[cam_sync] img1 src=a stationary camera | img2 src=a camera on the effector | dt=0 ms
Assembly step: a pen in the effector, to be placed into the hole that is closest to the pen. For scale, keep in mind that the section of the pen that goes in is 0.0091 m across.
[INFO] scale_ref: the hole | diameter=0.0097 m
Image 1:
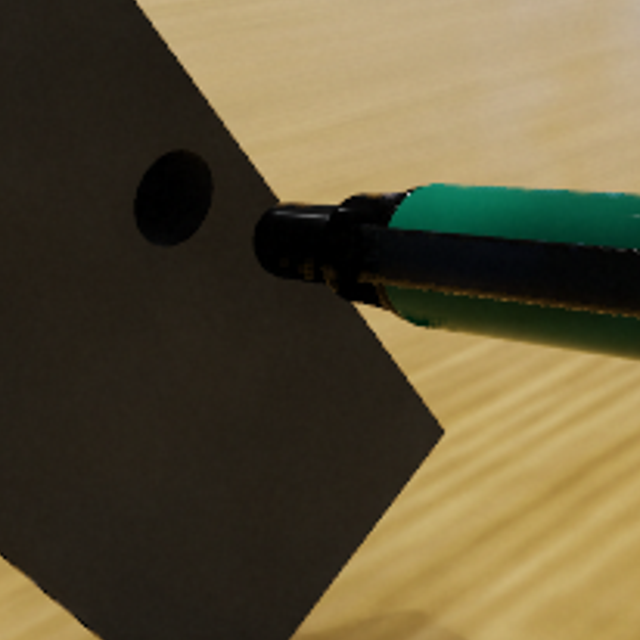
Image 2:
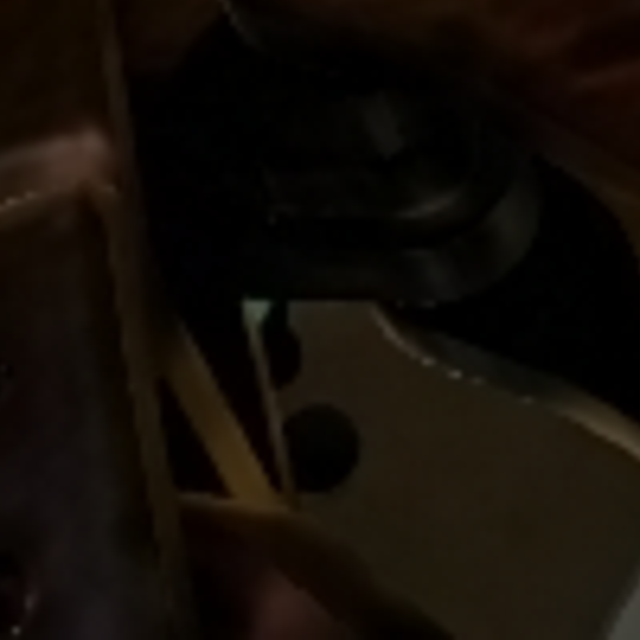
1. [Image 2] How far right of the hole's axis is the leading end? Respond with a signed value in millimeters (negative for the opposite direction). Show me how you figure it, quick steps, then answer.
Leading end at (275, 363), hole at (316, 448)
Gap along the axis ≈ 14.3 mm
Pushed straight in, it lands at (320, 448)
Its miss has a component of 3.4 px right
Scale that way ≈ 9.5 px/mm
Offset = 3.4 / 9.5 = 0.4 mm
Answer: 0.4
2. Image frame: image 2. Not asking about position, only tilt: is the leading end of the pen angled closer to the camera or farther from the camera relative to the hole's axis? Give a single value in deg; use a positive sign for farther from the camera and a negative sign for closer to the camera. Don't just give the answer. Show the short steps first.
If it were straight, the pen would be seen about 39° from end-on
It's seen about 27° from end-on
Its back end leans 39 - 27 = 12° closer to the camera, so its leading end points farther from the camera
Answer: 12
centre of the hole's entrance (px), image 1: (174, 198)
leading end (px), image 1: (272, 238)
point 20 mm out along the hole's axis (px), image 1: (321, 257)
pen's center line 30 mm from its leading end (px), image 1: (555, 268)
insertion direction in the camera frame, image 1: [-0.57, -0.30, 0.77]
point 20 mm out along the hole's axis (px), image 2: (252, 327)
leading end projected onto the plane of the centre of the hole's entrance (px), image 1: (171, 198)
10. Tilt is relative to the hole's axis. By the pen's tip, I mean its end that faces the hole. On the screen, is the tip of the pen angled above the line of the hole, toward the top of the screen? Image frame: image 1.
No
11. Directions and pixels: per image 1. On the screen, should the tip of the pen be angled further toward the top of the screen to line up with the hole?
Yes
